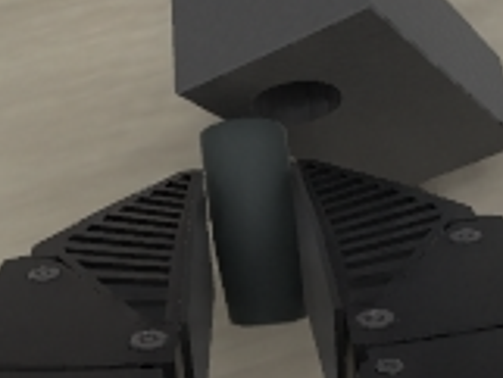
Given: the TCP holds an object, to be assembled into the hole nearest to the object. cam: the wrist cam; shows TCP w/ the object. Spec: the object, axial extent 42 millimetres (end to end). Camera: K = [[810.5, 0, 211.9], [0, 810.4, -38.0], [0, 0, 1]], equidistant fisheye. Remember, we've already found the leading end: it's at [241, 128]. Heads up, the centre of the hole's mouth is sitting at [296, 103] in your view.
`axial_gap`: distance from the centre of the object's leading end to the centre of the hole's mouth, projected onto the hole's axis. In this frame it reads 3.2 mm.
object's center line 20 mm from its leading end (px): [250, 221]
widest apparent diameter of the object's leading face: 87 px
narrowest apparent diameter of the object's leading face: 23 px
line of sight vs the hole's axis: 62°
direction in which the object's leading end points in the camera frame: [-0.07, -0.88, 0.46]
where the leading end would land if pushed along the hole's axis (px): [240, 115]
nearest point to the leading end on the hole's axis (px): [297, 117]
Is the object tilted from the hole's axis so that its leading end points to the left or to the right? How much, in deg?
0°
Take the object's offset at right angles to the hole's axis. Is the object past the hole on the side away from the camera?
Yes
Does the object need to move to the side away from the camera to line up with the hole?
No
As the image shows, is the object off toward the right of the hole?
No
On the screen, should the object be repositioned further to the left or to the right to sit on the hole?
It should be repositioned further to the right.
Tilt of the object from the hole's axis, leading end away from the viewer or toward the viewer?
toward
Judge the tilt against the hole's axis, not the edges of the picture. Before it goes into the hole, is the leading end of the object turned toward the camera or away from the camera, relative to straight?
toward
